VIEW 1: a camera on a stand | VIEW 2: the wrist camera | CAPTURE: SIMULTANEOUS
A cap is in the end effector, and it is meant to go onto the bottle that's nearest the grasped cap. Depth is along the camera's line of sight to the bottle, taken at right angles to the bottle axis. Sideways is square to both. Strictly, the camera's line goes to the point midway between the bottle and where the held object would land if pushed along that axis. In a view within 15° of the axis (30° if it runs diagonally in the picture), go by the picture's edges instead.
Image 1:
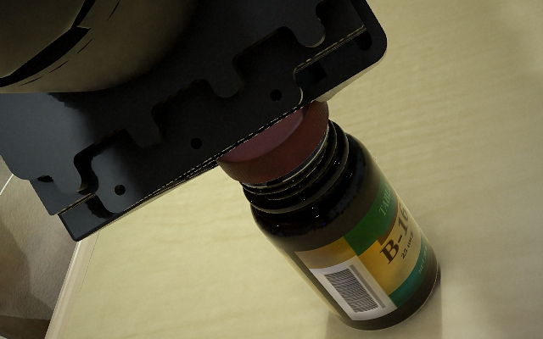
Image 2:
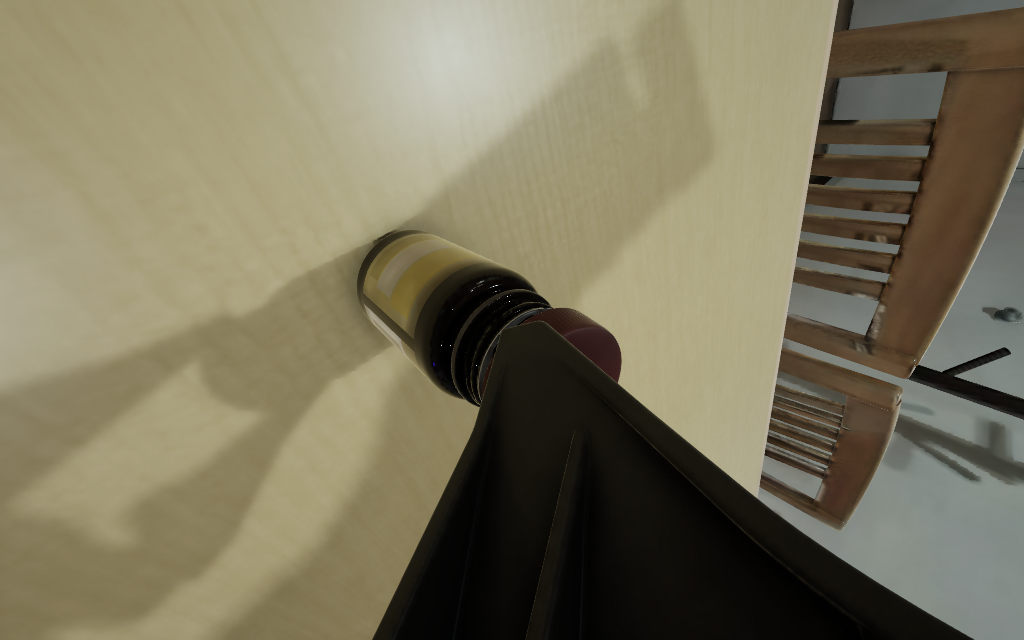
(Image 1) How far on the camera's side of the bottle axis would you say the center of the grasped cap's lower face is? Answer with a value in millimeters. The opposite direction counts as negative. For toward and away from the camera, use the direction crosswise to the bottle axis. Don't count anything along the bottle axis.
0
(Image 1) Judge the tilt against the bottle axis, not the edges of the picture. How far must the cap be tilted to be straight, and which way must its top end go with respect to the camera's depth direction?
4 degrees, top end away from the camera
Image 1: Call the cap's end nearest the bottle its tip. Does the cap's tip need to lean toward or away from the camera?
It needs to lean toward the camera.
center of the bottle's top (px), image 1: (277, 142)
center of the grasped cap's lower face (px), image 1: (272, 132)
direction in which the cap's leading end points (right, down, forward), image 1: [0.47, 0.56, 0.68]
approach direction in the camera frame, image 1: [0.48, 0.61, 0.63]
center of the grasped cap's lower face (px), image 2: (543, 372)
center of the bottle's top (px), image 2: (531, 366)
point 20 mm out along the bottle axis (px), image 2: (580, 400)
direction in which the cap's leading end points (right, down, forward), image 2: [-0.55, -0.41, 0.73]
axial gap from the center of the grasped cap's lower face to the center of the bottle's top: 4 mm
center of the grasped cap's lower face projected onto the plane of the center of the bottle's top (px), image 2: (533, 366)
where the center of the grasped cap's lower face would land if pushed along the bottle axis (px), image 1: (279, 140)
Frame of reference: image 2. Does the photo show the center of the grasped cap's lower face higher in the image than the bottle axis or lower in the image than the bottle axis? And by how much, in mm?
0 mm
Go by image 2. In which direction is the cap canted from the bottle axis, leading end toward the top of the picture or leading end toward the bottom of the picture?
up
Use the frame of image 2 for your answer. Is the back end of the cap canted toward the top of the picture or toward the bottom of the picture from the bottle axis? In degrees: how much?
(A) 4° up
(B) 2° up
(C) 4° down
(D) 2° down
C
